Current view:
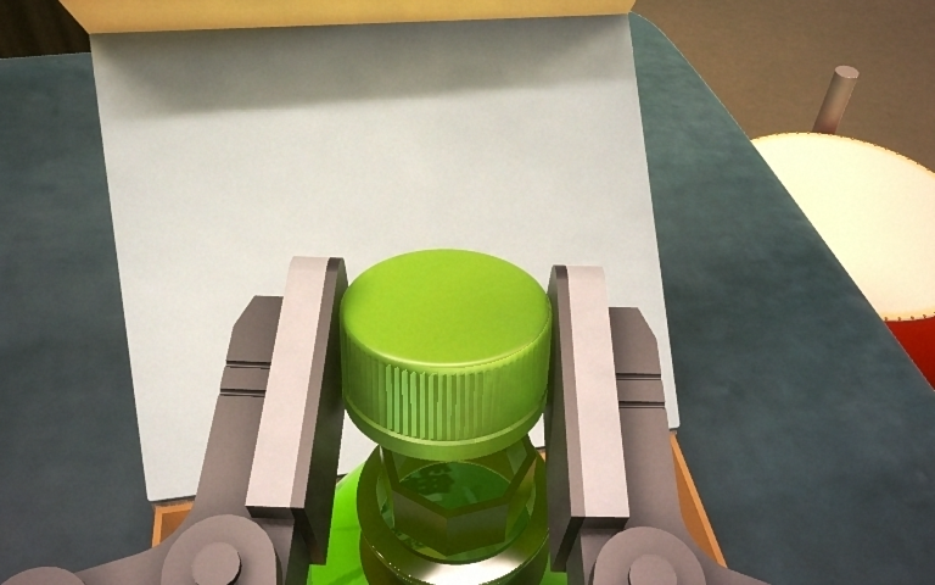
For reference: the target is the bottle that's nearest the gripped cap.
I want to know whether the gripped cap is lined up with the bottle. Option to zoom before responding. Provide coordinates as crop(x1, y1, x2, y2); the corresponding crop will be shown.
crop(240, 190, 600, 550)
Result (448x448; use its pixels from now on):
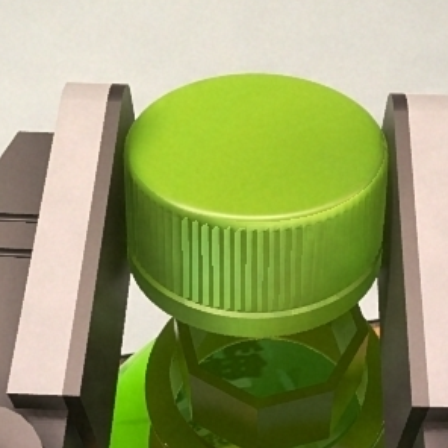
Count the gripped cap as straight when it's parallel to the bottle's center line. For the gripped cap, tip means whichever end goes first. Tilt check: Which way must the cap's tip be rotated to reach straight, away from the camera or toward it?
The tip must be rotated 12° away from the camera.
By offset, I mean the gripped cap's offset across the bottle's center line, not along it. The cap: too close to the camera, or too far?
Too far
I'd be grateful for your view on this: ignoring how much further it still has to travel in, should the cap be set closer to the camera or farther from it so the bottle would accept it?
closer
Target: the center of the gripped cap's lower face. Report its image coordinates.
(255, 246)
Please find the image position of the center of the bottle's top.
(270, 320)
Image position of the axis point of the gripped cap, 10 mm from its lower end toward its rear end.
(256, 179)
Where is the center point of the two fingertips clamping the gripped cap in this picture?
(256, 176)
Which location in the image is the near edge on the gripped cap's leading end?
(252, 338)
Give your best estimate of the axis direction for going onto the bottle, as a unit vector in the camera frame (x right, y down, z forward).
[-0.03, 0.69, 0.72]
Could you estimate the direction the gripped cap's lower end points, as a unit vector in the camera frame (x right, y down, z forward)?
[-0.02, 0.83, 0.56]
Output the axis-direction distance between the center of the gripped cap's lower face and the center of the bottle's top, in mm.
12 mm
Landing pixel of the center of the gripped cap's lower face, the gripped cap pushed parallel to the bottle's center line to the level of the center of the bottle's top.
(254, 304)
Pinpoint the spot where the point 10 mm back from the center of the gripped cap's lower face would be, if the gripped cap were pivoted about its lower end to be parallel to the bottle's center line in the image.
(255, 192)
